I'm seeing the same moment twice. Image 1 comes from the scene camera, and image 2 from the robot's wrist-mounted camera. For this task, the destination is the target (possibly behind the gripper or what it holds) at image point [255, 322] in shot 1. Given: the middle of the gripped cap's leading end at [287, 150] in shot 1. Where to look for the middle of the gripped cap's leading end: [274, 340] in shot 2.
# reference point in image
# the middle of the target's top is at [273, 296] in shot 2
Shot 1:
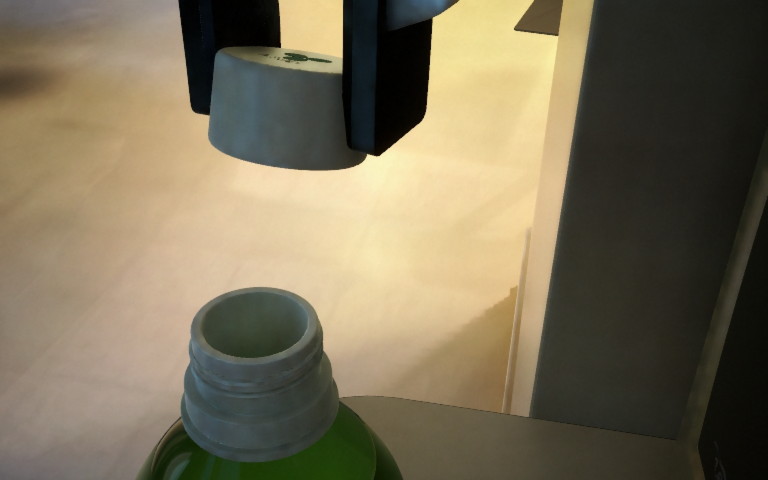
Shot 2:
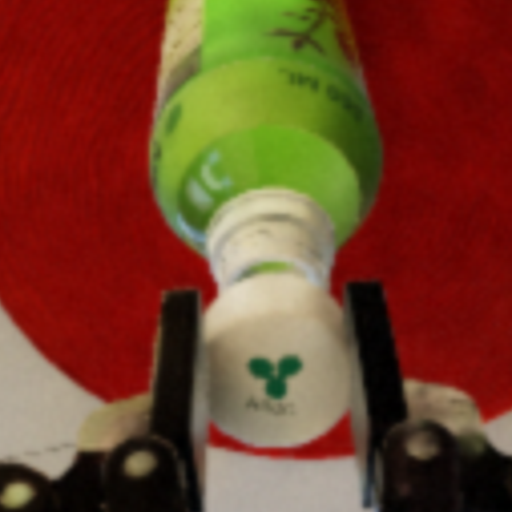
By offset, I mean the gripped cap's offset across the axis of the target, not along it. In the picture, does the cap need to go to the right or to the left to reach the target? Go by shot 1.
It needs to go to the left.
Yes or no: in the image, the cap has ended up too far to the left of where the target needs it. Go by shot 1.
No
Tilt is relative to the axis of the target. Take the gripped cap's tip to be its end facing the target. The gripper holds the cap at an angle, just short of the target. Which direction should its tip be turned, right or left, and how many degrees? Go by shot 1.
Right, 9 degrees
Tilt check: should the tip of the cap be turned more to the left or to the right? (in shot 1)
right
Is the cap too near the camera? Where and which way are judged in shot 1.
No
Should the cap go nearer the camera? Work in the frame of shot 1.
Yes
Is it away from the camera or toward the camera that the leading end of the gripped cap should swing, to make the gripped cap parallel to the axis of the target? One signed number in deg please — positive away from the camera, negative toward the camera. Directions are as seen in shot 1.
13
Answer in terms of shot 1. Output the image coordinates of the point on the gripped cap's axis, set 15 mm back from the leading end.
[296, 71]
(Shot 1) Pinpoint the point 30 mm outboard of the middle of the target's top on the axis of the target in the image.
[245, 188]
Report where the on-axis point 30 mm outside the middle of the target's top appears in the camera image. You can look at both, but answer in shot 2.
[278, 388]
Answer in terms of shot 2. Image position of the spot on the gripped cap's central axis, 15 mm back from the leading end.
[276, 377]
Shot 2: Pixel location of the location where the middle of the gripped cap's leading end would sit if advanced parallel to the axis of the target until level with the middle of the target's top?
[269, 246]
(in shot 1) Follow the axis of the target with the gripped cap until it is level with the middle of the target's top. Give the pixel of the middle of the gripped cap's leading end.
[293, 283]
